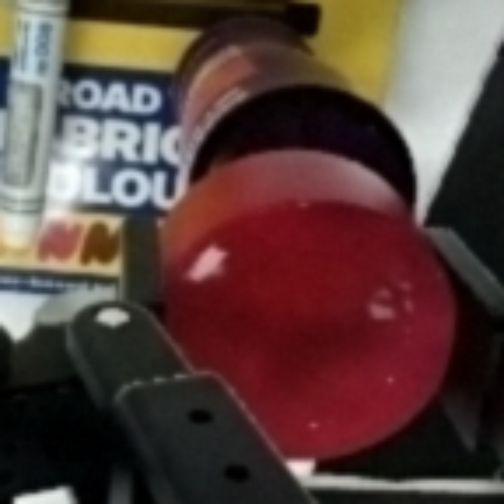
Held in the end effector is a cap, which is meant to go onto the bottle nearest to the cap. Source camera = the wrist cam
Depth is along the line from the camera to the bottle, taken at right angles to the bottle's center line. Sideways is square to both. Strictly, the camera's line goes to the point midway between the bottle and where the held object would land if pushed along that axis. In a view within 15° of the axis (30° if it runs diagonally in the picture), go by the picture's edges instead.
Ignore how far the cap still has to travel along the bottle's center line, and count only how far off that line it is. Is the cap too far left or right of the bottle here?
left

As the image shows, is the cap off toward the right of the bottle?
No

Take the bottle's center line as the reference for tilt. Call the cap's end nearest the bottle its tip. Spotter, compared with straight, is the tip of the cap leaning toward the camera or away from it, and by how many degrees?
Toward the camera, 4°

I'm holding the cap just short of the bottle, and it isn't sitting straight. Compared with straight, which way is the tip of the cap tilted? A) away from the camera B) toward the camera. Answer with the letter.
B

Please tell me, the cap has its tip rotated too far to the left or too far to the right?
Too far to the right.

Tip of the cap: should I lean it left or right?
Left.
